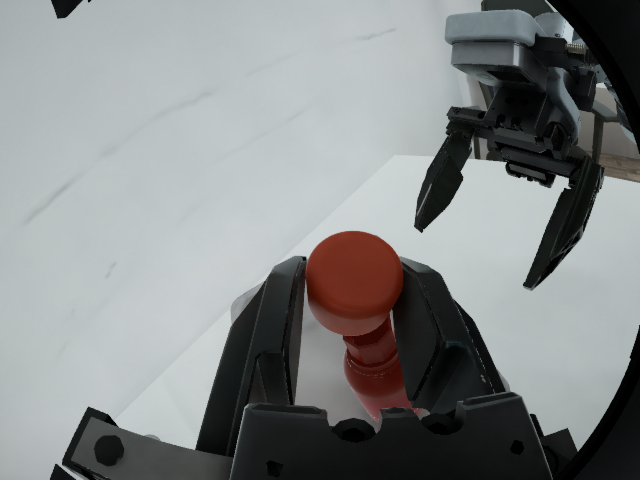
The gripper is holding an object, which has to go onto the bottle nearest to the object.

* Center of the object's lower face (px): (350, 295)
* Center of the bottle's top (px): (366, 326)
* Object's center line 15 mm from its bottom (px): (354, 276)
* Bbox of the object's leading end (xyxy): [307, 259, 392, 336]
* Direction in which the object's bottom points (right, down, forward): [0.00, 0.57, 0.82]
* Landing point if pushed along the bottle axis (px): (372, 347)
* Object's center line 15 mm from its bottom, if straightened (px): (337, 265)

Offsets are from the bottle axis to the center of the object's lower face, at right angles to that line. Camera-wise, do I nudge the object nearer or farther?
farther

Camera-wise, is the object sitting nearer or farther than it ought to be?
nearer

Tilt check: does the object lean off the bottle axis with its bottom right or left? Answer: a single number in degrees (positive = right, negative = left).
-14

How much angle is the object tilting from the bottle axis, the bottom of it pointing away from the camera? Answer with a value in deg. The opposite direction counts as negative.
+24
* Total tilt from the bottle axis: 27 deg
